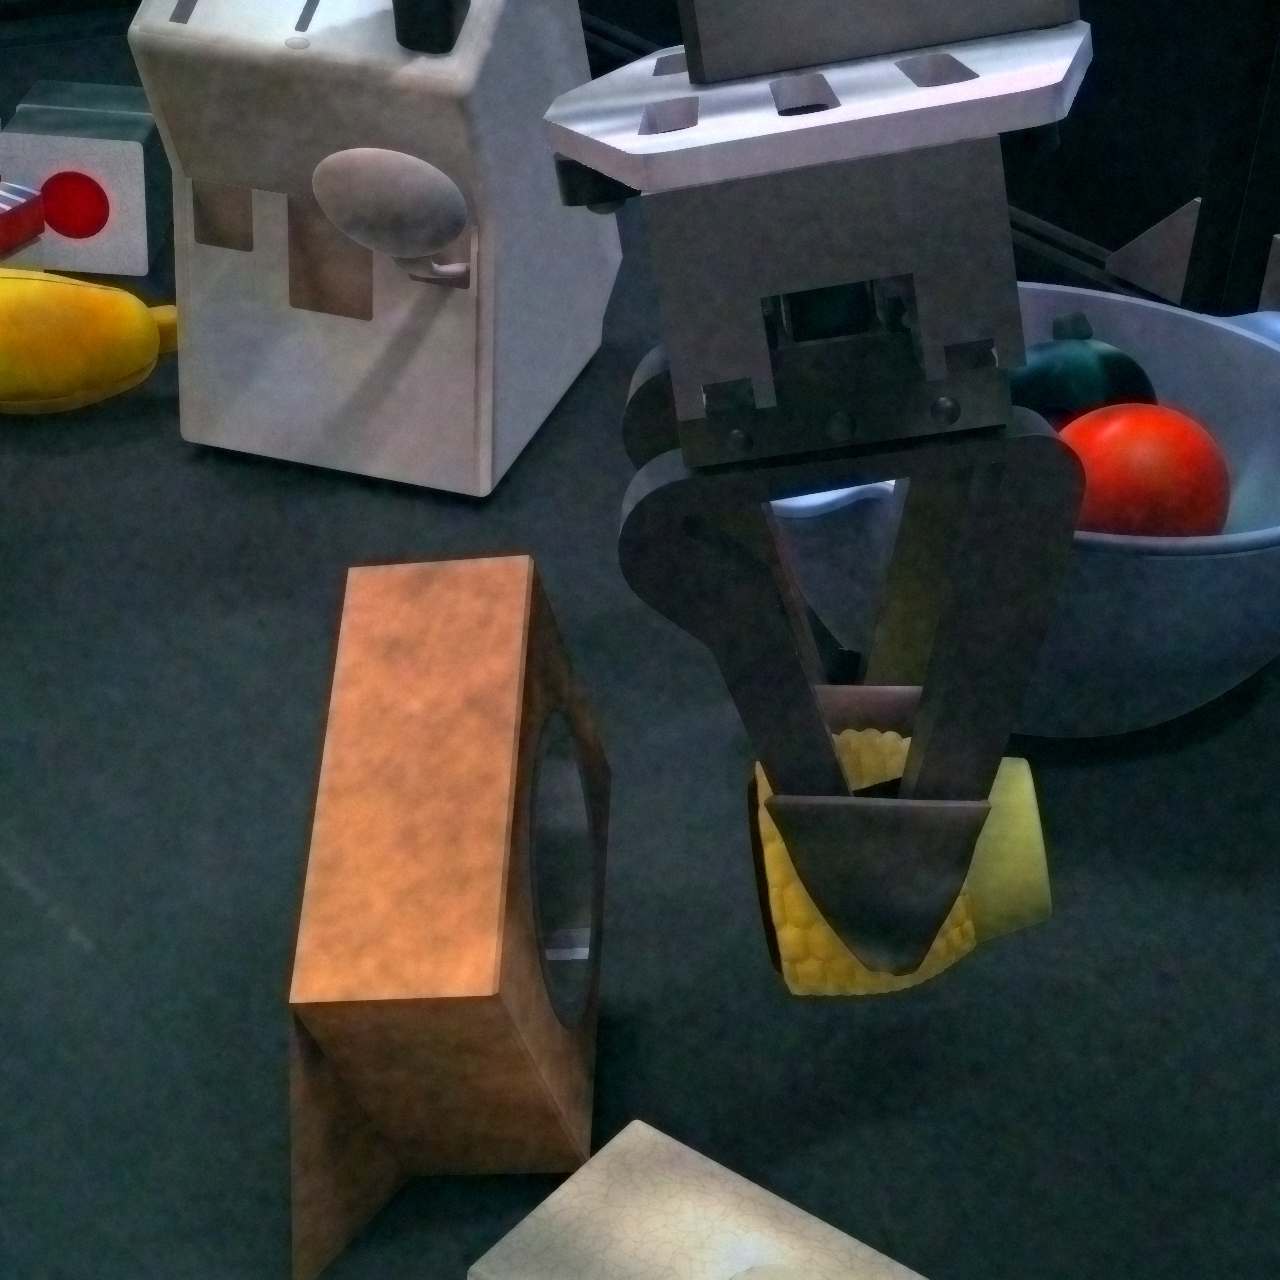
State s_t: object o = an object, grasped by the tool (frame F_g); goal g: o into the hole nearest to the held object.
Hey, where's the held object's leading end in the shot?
x=762, y=874

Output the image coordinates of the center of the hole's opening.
x=565, y=867

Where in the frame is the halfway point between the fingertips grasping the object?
x=887, y=918

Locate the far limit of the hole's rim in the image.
x=591, y=866

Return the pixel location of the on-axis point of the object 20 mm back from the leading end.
x=904, y=855

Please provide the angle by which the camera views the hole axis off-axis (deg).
78°

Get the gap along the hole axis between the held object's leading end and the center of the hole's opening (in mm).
27.1 mm

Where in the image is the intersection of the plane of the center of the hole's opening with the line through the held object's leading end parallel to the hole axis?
x=573, y=883

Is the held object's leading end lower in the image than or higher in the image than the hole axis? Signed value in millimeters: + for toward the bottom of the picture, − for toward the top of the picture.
2.3

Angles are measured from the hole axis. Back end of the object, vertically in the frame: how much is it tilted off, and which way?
5°, up

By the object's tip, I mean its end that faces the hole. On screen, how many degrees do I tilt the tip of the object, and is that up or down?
5°, up

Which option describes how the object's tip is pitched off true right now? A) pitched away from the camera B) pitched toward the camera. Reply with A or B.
B

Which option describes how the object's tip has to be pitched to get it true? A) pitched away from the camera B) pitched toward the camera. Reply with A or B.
A

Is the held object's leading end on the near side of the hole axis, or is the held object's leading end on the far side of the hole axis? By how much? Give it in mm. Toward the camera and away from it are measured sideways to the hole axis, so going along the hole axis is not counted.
Far side, 5.5 mm

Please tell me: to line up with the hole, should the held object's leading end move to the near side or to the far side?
Near side
